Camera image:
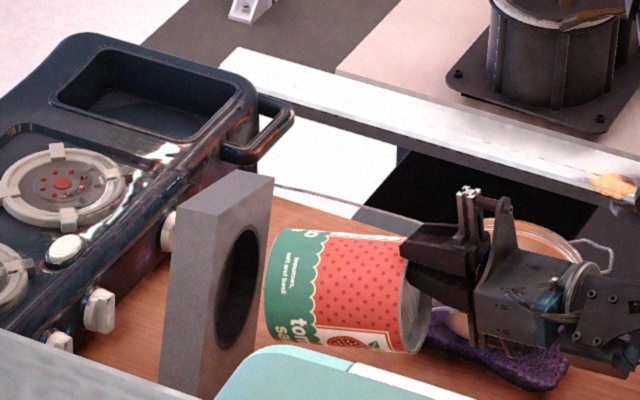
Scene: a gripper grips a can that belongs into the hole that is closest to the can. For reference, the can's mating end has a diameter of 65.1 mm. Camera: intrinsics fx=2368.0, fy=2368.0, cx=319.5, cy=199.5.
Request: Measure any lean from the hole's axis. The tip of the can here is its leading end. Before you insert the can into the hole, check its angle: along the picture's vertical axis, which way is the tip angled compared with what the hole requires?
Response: Down
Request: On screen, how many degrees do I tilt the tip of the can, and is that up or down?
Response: 7°, up
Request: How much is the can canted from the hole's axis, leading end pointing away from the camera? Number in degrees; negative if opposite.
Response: 3
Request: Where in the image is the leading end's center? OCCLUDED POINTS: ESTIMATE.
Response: (281, 284)
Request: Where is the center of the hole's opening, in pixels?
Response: (237, 287)
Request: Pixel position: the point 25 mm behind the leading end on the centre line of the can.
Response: (323, 288)
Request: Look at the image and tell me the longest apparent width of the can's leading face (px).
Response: 113
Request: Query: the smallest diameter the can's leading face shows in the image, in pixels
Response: 37
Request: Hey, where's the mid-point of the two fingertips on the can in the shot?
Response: (408, 252)
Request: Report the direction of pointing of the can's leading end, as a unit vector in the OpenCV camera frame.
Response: [-0.95, -0.07, 0.31]
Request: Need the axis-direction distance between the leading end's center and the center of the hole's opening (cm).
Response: 2.61
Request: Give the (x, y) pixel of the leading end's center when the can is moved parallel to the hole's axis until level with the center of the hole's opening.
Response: (239, 275)
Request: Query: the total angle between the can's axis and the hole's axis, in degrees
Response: 8
